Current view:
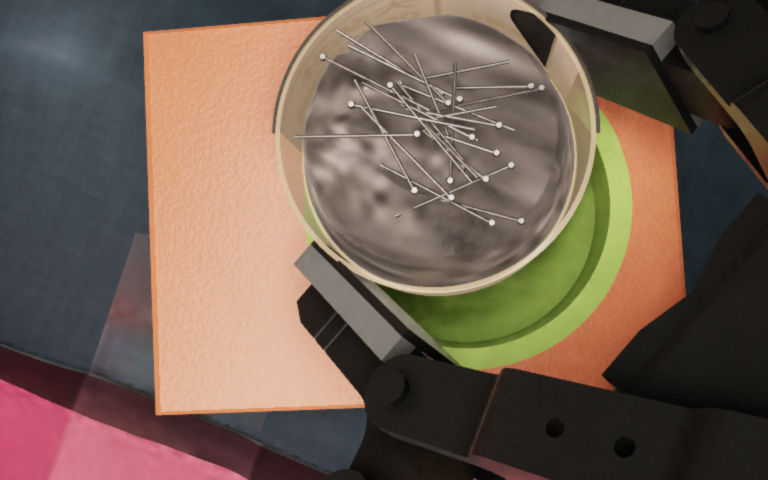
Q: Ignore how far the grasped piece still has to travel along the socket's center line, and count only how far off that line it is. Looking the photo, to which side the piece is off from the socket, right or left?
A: Left
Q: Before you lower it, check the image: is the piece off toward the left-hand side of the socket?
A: Yes
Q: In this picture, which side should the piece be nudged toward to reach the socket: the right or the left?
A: It should be nudged toward the right.
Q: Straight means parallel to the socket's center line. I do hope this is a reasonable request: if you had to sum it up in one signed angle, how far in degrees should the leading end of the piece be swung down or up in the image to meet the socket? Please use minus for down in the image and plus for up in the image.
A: +2°
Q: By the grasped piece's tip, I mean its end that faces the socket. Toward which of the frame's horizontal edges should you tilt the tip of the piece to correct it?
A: Toward the top edge
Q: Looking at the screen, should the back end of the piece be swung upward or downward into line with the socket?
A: downward
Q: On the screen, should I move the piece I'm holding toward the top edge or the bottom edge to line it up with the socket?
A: bottom
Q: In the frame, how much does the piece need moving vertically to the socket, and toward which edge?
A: 9.5 mm, toward the bottom edge
